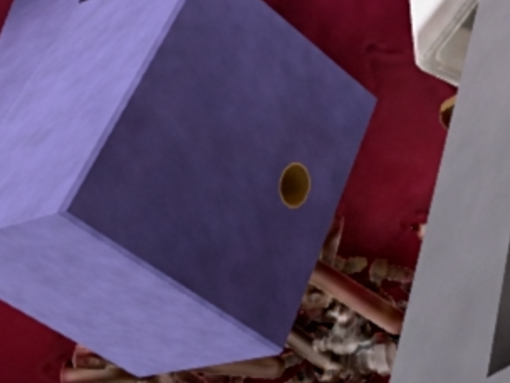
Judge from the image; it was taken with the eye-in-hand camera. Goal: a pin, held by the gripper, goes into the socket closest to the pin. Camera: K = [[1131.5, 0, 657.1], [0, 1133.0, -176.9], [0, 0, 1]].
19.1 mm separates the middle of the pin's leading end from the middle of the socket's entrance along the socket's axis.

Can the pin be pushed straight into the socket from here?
No. Tilt the pin's rear end 11° toward the bottom of the picture and 3° to the far side, pivoting on its leading end. Shift the pin 3 mm toward the bottom of the picture and 6 mm to the near side. Then push it straight in.
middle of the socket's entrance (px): [294, 185]
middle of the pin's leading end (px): [446, 118]
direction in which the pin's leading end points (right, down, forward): [-0.75, 0.49, 0.43]
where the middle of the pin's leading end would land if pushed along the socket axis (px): [327, 150]
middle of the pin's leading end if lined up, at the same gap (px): [417, 153]
